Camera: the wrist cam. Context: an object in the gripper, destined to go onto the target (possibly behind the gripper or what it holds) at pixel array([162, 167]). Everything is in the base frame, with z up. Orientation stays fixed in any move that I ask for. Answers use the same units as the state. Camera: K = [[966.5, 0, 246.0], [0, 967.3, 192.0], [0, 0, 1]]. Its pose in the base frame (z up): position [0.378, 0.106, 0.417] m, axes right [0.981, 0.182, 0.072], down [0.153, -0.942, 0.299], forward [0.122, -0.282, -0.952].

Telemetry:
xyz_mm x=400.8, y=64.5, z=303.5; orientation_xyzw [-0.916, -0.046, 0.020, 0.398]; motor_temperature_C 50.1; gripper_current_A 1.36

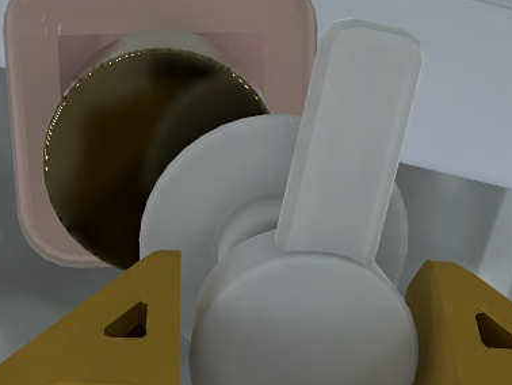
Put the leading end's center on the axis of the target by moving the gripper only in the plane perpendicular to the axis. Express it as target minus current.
x=-18.4, y=4.0, z=0.0
